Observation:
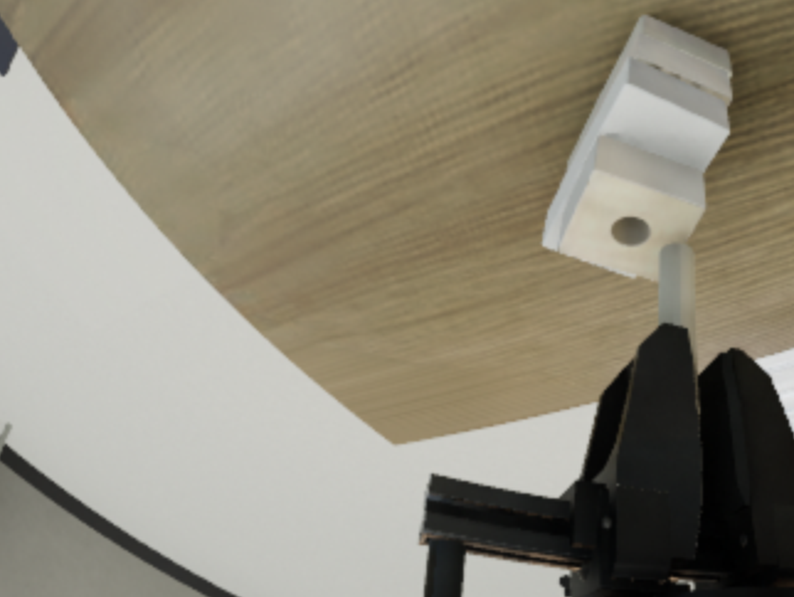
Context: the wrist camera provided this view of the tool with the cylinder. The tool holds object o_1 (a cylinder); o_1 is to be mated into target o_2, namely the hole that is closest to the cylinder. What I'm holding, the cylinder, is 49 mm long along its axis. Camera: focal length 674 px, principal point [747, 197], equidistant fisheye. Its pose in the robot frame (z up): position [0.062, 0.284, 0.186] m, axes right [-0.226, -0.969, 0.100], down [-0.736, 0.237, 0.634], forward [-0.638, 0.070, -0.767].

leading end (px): [676, 253]
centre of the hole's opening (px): [630, 232]
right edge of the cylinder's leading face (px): [694, 254]
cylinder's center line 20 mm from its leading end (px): [677, 320]
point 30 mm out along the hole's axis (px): [627, 324]
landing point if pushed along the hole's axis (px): [676, 243]
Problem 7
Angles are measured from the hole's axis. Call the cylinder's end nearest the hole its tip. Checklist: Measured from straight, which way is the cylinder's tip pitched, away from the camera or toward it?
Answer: The tip is pitched 7° toward the camera.
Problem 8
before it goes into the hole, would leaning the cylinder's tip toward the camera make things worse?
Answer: yes
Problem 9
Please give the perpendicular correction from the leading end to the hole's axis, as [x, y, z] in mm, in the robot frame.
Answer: [7.2, 9.8, 0.0]
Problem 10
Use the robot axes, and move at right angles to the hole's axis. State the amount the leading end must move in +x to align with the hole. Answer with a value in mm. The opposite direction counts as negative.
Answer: 7.2
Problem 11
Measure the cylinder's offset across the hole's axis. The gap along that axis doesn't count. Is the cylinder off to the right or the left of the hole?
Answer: It's off to the right.
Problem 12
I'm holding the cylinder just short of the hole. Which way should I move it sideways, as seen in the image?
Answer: Left.
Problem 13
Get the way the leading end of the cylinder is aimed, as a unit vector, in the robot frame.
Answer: [0.11, -0.06, -0.99]
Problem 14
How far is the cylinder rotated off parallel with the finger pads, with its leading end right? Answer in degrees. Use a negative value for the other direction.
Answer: 0
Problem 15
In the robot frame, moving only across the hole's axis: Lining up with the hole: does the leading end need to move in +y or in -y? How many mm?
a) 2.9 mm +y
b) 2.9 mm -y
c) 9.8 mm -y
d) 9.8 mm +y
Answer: d
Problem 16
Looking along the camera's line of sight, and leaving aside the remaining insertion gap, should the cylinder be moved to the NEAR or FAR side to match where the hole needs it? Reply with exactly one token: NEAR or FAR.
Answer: NEAR
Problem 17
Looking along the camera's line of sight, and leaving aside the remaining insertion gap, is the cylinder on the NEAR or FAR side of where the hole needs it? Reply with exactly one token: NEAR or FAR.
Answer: FAR
